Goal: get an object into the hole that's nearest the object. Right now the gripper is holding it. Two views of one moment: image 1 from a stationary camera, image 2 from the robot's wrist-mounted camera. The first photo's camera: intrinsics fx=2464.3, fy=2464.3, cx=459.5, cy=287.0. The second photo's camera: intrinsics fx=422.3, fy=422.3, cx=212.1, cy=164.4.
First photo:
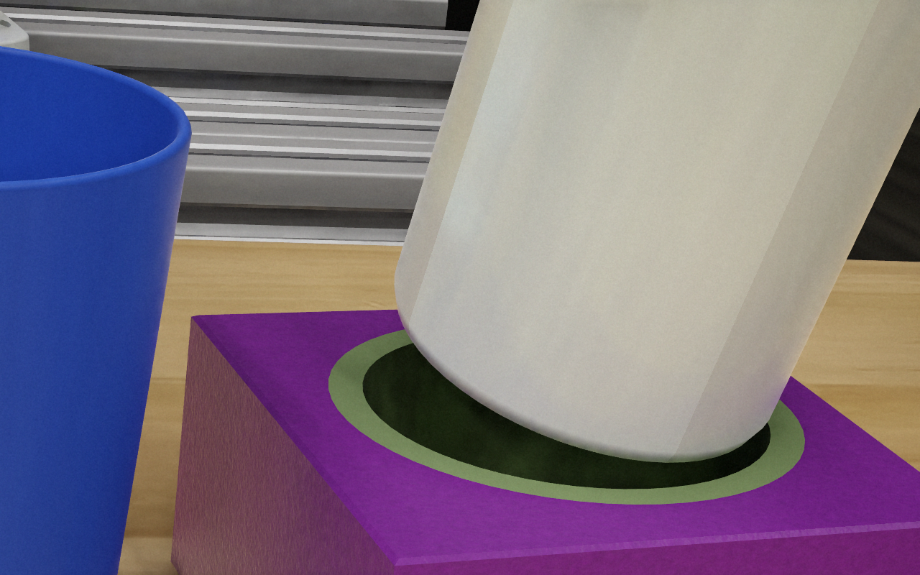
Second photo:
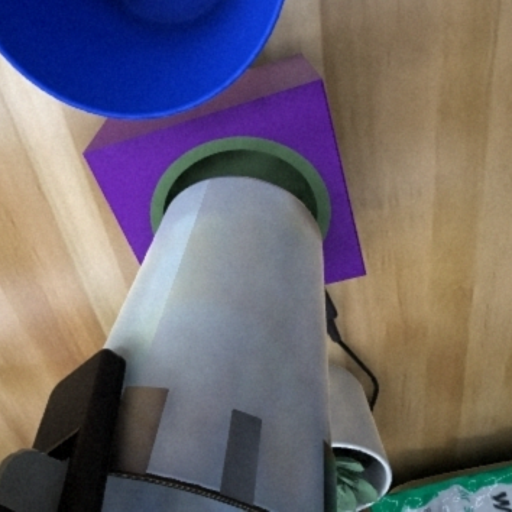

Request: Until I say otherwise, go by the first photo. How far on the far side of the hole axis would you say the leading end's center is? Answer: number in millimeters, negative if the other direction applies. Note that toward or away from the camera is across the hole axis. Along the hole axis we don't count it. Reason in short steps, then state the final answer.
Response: The first photo: leading end at (578, 352), hole at (566, 404)
The second photo: leading end at (241, 233), hole at (239, 219)
Let g be the gap along the axis, d the offset away from the first photo's camera, and s the offset to the right in the first photo
s ≈ 0.8 mm
In the first photo it looks 8.6 mm out along the axis: 0.93 g + 0.36 d = 8.6
In the second photo it looks 0.3 mm across the axis (right is positive): 0.97 d - 0.24 s = 0.3
Solving: g = 9.1 mm, d = 0.5 mm
Answer: 0.5

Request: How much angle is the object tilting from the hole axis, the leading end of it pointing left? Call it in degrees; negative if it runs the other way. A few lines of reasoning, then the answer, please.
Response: Leading end at (578, 352)
50 mm back along its center line: (684, 84)
If it were straight, that would be at (619, 53)
The difference has a component of 67.8 px right
At about 6.48 px/mm, that's 67.8 / 6.48 = 10.5 mm
Its back end leans asin(10.5 / 50) = 12° that way, so its leading end points left
Answer: 12

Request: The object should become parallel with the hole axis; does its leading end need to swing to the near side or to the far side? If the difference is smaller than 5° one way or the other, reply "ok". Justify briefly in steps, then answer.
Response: If it were straight, the object would be seen about 70° from end-on
It's seen about 62° from end-on
Its back end leans 70 - 62 = 8° to the near side, so its leading end points to the far side
Answer: near side
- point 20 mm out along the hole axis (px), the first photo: (582, 289)
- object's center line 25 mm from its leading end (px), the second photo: (232, 281)
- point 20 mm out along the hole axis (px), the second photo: (242, 248)
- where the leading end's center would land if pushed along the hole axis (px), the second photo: (240, 221)
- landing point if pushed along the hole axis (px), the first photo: (571, 404)
